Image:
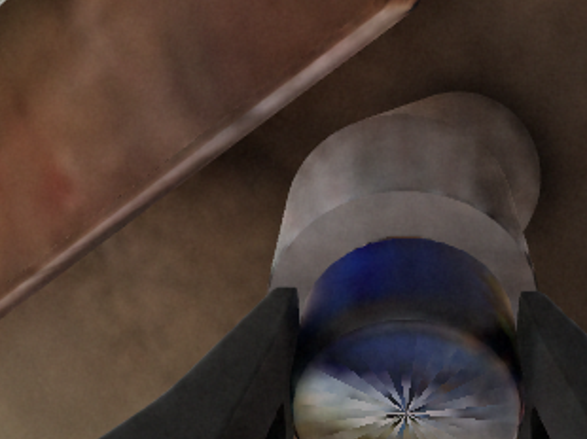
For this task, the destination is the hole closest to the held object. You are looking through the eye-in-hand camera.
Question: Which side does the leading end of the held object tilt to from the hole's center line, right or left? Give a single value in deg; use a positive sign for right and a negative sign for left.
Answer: 1.5

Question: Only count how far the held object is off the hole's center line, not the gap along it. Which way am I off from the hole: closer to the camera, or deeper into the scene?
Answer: Closer to the camera.

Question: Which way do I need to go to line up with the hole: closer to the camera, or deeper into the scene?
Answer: Deeper into the scene.

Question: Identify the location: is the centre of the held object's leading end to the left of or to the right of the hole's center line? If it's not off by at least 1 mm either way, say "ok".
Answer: ok

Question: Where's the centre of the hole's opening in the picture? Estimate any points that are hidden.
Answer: (403, 311)

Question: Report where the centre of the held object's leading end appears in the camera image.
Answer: (407, 329)

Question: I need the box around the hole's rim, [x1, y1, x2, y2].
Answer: [316, 236, 488, 382]

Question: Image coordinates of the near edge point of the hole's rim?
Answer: (400, 235)

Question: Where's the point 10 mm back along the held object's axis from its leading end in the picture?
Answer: (407, 379)

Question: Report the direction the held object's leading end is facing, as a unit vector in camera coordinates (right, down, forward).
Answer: [0.00, -0.36, 0.93]

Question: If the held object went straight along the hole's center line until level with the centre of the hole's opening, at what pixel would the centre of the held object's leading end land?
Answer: (403, 225)
